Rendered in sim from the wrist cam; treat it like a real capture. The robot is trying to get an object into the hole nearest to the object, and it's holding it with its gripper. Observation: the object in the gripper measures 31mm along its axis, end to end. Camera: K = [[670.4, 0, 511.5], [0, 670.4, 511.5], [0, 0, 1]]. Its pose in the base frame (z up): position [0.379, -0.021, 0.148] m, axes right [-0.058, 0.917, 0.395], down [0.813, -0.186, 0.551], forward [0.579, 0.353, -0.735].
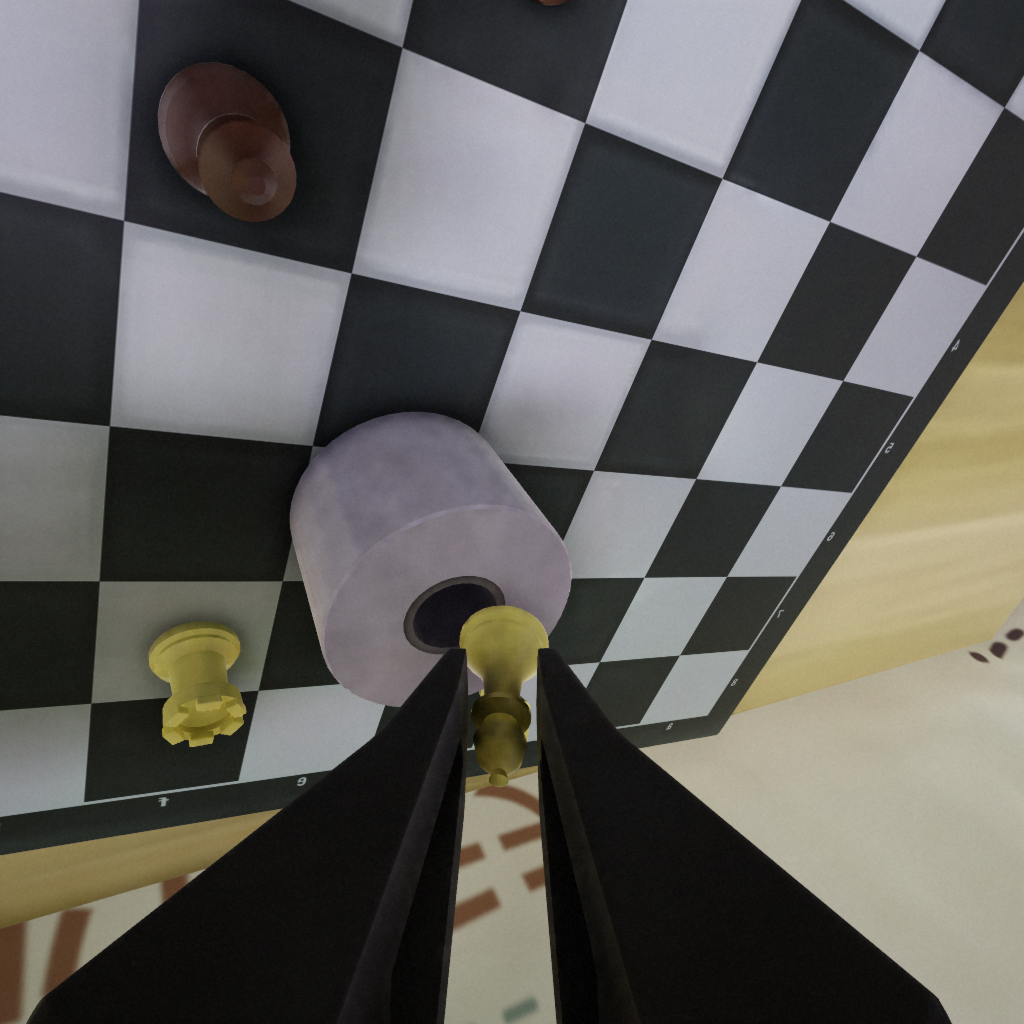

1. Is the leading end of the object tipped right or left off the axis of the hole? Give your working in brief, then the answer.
Leading end at (504, 638)
30 mm back along its center line: (503, 771)
If it were straight, that would be at (578, 771)
The difference has a component of 65.4 px left
At about 6.6 px/mm, that's 65.4 / 6.6 = 9.9 mm
Its tail end leans asin(9.9 / 30) = 19° that way, so its leading end points right
=> Right
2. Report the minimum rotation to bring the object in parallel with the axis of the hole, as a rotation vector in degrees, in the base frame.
[-23, 6, 0]
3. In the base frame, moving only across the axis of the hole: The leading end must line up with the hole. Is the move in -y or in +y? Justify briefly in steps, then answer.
Move right ≈ -6.2 mm, along [-0.36, 0.93, 0.00]
Move away from the camera ≈ -1.6 mm, along [0.93, 0.36, 0.00]
y: -6.2 × 0.93 + -1.6 × 0.36 = -6.3 mm
=> -y
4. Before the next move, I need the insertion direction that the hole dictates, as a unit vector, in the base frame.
[0.00, 0.00, -1.00]
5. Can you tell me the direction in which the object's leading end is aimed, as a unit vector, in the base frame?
[0.10, 0.39, -0.91]
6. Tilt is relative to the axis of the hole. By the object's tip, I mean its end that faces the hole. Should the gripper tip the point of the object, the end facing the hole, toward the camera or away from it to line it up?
Toward the camera
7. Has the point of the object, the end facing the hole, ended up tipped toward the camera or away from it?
Away from it
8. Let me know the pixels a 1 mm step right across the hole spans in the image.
5.1
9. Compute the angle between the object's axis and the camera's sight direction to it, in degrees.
41
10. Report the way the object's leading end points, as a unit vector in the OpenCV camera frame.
[-0.01, -0.50, 0.87]
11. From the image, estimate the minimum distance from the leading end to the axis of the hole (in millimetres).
6.4
